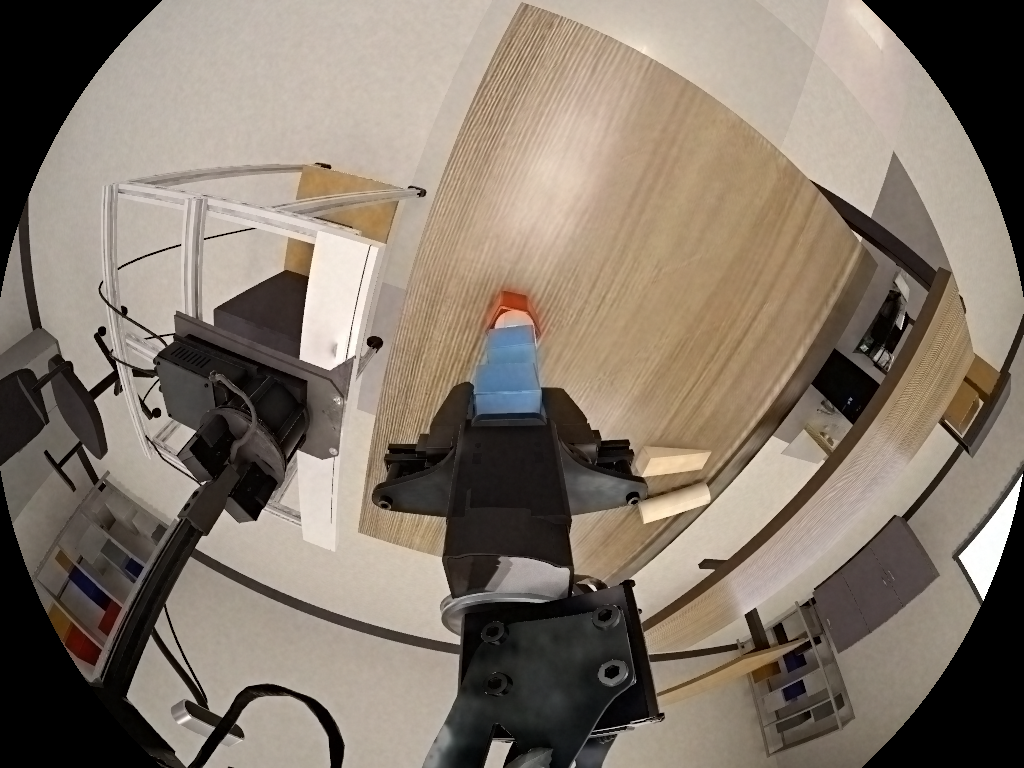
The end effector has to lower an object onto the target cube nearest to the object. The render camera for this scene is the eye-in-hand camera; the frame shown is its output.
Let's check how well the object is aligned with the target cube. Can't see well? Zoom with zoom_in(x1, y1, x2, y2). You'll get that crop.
zoom_in(470, 300, 600, 430)
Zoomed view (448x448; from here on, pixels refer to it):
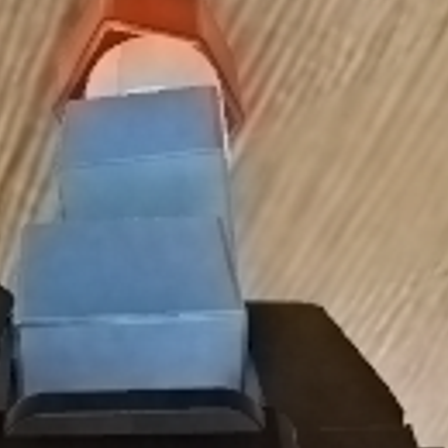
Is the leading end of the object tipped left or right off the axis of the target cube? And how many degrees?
Left, 3 deg
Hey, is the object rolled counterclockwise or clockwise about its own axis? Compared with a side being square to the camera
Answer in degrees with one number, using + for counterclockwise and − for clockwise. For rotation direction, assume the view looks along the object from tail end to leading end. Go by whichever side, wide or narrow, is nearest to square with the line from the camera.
-2
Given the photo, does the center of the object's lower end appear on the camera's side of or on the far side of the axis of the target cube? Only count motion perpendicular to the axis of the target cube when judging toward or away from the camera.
Camera's side
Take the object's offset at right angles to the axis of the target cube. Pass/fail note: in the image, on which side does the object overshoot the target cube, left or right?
Left
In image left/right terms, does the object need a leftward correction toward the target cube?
No
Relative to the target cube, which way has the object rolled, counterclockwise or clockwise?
Clockwise
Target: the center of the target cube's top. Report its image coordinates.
[149, 236]
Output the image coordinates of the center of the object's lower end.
[125, 306]
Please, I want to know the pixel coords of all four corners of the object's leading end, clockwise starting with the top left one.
[20, 219], [226, 212], [222, 386], [32, 393]
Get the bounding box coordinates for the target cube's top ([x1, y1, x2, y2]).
[51, 148, 242, 318]
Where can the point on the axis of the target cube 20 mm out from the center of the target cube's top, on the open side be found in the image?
[149, 298]
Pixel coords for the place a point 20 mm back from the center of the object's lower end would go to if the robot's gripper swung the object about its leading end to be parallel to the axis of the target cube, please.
[122, 383]
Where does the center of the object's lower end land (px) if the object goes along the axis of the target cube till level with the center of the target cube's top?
[128, 228]
